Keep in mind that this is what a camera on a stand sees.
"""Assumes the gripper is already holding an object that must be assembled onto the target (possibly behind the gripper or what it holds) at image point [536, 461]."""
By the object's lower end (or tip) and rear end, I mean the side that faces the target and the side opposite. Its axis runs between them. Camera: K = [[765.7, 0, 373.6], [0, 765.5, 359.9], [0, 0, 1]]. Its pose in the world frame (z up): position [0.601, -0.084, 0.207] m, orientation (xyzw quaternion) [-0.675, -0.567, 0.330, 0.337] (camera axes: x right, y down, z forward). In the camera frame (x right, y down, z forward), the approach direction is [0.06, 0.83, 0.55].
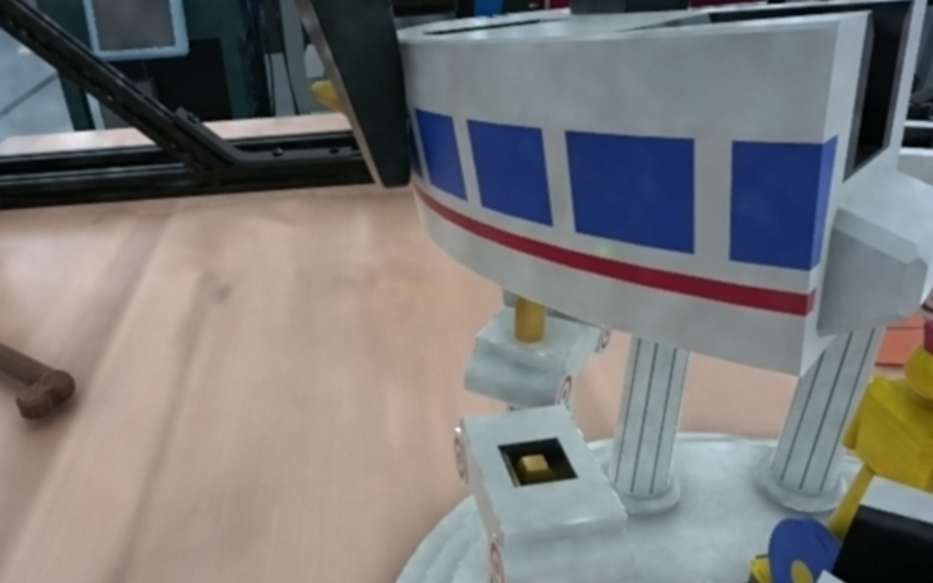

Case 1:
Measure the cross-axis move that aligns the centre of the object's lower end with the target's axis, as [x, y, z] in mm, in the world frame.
[-1.9, 0.0, 0.0]
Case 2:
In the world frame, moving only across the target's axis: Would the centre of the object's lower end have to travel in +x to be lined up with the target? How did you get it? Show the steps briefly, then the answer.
Move right ≈ -0.7 mm, along [0.35, 0.94, 0.00]
Move away from the camera ≈ 1.8 mm, along [-0.94, 0.35, 0.00]
x: -0.7 × 0.35 + 1.8 × -0.94 = -1.9 mm
Answer: No
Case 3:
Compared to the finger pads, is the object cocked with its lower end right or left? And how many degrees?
1 degree left
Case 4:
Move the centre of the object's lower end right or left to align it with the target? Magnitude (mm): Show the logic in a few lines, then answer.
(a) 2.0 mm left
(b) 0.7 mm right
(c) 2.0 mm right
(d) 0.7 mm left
Lower end at (558, 223), target at (536, 461)
Gap along the axis ≈ 48.6 mm
Pushed straight on, it lands at (539, 468)
Its miss has a component of 3.7 px right
Scale that way ≈ 5.53 px/mm
Offset = 3.7 / 5.53 = 0.7 mm
Answer: d
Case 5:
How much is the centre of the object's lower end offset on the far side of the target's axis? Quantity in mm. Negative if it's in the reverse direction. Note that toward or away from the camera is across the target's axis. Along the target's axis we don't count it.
-1.8
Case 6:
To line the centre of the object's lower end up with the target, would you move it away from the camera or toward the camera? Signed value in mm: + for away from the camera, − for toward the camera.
+1.8
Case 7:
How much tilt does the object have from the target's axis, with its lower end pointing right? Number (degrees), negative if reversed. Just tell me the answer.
+4
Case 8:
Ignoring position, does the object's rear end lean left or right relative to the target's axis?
Left
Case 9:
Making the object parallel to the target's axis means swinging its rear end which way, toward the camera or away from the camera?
Toward
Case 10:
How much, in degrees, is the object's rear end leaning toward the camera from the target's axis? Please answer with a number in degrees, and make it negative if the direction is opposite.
-8
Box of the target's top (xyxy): [457, 401, 631, 534]
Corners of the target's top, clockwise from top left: (457, 416), (565, 401), (631, 514), (501, 534)
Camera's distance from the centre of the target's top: 14.7 cm
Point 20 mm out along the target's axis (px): (542, 373)
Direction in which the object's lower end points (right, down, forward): [0.10, 0.90, 0.42]
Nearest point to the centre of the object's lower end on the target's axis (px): (553, 218)
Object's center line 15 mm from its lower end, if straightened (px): (565, 122)
